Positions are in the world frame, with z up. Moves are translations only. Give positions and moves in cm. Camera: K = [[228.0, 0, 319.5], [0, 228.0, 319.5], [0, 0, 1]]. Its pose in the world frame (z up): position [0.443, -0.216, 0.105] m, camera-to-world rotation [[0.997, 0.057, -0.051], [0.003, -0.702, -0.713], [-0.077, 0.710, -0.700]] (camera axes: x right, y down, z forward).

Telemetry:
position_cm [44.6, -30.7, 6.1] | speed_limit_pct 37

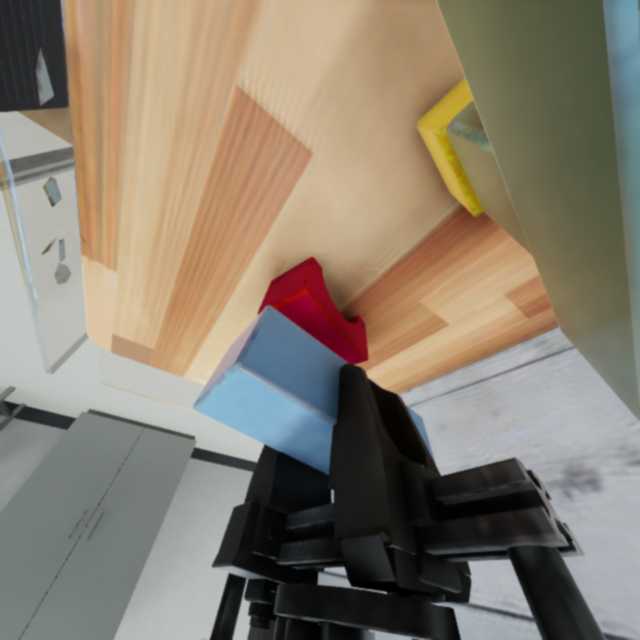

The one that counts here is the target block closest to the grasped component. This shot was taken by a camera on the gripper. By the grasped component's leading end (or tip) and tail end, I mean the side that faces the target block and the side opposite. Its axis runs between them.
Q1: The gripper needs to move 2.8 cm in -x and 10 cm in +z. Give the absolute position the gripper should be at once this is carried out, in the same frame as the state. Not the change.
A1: [41.8, -30.7, 16.1]
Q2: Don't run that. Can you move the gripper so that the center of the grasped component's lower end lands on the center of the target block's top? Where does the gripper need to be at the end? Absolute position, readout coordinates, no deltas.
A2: [43.7, -30.8, 3.7]
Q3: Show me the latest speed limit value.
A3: 37%
